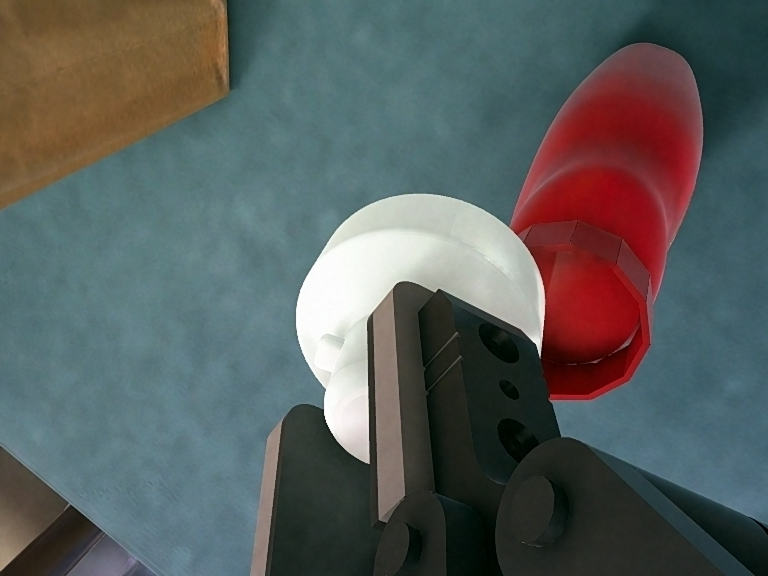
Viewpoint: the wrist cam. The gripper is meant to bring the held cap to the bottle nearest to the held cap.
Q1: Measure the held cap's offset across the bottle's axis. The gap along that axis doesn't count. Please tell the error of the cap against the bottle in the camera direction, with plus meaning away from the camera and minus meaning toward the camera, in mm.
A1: -4.3 mm

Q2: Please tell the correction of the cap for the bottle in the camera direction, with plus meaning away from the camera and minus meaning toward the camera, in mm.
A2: +4.3 mm

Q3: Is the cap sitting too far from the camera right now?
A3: No

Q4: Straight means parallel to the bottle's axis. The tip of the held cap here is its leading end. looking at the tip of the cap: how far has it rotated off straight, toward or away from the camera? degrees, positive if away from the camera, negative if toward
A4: -2°

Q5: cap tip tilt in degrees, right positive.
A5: -8

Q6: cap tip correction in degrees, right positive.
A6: 8

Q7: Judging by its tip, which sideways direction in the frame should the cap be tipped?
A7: Right

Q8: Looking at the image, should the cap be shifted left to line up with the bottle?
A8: No

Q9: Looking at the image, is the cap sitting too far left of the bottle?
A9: Yes

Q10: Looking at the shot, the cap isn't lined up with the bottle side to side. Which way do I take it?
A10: Right
